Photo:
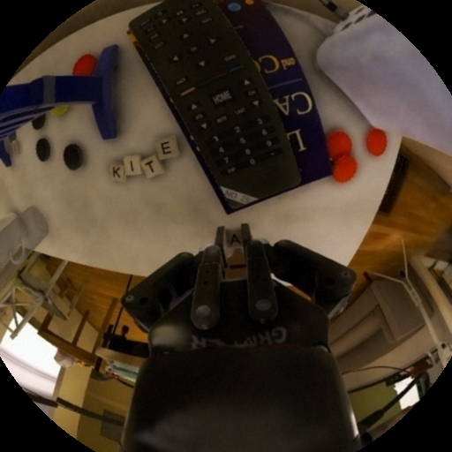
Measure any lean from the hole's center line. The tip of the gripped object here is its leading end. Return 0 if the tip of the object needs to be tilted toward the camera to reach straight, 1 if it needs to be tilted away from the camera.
1
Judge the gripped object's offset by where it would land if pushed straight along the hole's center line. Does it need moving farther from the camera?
Yes.
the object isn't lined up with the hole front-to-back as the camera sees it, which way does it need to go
back, away from the camera
